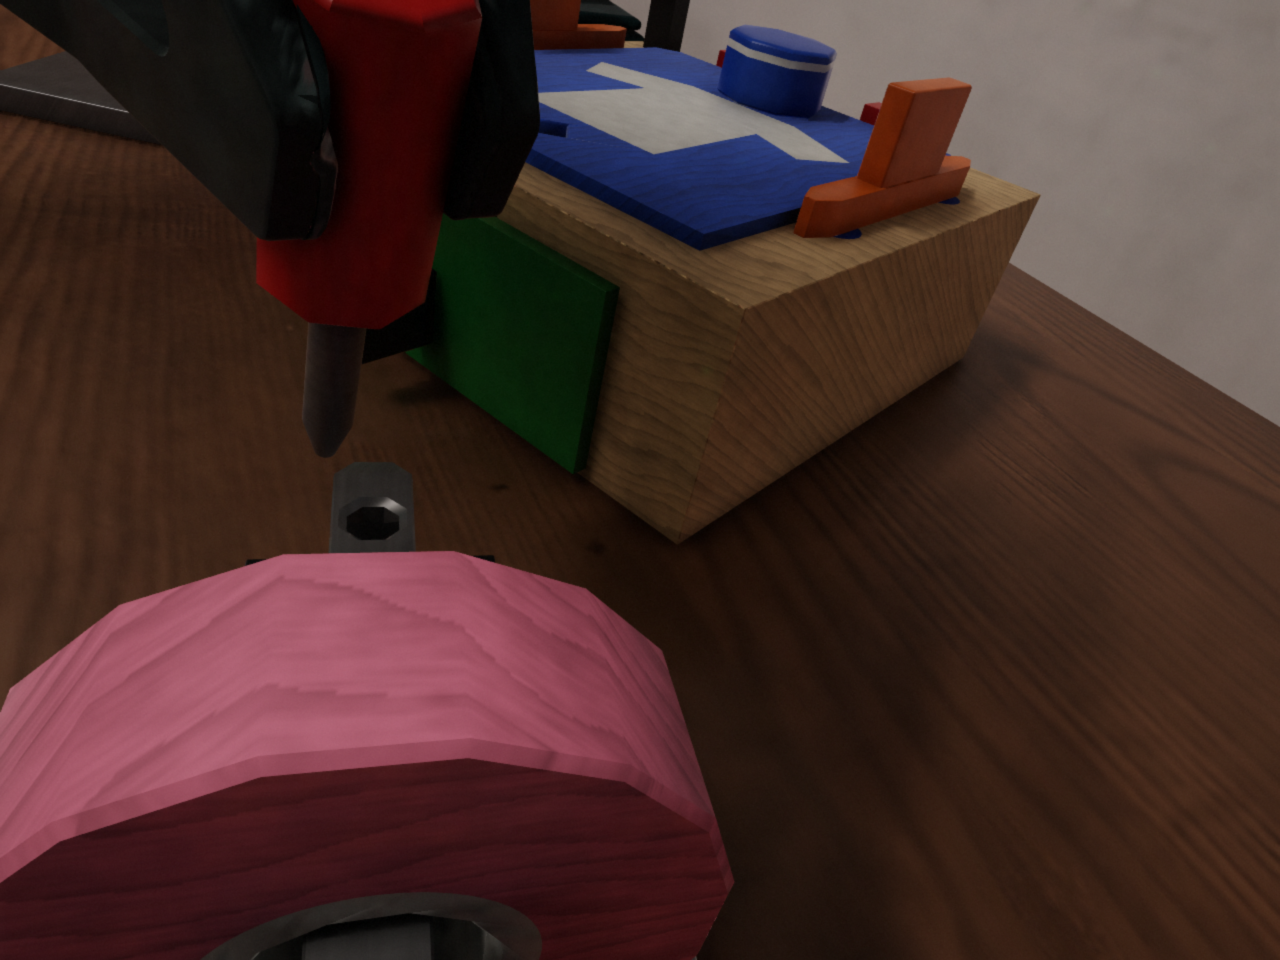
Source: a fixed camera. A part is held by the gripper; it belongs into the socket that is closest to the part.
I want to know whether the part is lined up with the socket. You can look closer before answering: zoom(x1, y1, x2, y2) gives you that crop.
zoom(130, 170, 620, 660)
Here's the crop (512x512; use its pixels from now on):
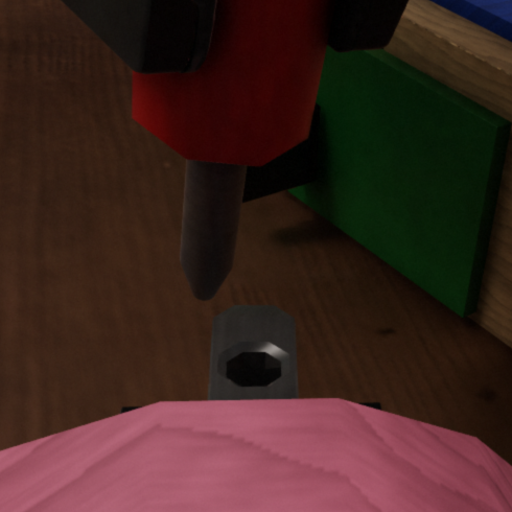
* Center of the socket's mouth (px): (254, 363)
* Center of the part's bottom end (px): (203, 293)
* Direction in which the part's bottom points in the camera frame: [-0.34, 0.59, 0.73]
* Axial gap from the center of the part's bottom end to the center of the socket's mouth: 15.4 mm
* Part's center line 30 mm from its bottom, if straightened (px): (193, 39)
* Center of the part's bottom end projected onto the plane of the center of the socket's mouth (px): (207, 392)
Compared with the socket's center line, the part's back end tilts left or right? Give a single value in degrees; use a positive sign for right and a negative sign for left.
5
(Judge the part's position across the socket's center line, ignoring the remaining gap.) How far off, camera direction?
5.2 mm too close to the camera.
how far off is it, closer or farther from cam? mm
closer, 5.2 mm
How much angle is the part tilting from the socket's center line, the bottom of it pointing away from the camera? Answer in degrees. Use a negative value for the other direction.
15
